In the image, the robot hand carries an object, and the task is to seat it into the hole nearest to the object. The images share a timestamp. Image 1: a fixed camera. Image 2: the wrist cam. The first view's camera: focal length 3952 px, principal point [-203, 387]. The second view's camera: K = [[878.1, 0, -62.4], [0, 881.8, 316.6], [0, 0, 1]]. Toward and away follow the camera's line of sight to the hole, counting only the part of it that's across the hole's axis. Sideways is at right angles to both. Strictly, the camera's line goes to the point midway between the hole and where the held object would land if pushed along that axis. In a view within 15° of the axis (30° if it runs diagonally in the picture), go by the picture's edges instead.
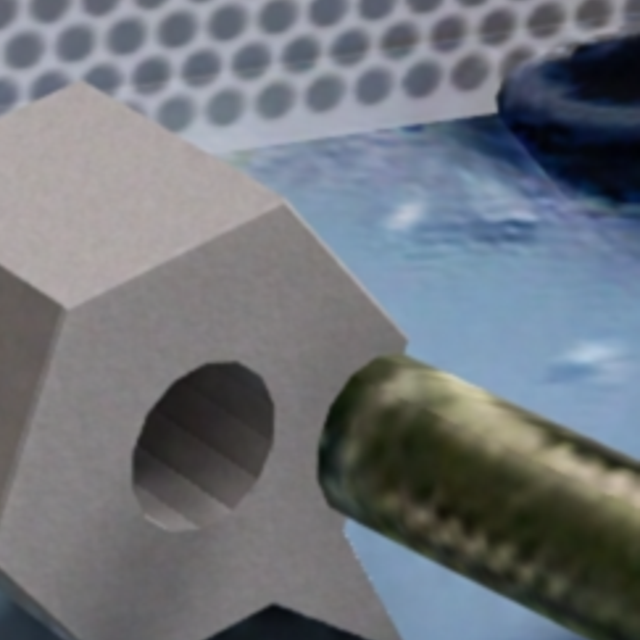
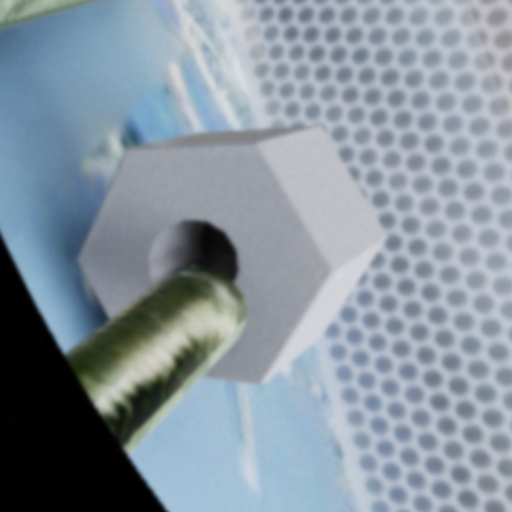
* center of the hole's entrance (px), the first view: [203, 447]
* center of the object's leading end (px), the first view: [375, 435]
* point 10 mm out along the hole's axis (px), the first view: [243, 474]
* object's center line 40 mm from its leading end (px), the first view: [581, 534]
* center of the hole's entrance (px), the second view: [191, 264]
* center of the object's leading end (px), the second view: [198, 310]
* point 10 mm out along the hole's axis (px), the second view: [176, 271]
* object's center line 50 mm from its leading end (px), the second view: [118, 383]
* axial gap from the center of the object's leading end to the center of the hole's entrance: 0.0269 m
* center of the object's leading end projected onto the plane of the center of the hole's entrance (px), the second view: [238, 287]
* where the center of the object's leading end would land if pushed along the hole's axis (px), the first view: [262, 364]

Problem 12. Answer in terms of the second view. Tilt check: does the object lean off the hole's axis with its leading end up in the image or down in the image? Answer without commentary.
up

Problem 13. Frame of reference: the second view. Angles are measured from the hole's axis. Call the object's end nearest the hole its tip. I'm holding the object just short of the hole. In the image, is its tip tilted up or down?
Up

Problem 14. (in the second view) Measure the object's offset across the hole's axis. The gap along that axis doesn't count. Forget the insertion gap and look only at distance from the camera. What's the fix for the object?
Move it away from the camera.

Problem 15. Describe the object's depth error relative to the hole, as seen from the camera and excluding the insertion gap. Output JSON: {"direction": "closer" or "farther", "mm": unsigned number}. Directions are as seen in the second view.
{"direction": "closer", "mm": 9.4}

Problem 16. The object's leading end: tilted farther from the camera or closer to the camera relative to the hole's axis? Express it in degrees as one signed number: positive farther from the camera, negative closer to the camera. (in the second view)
1.1
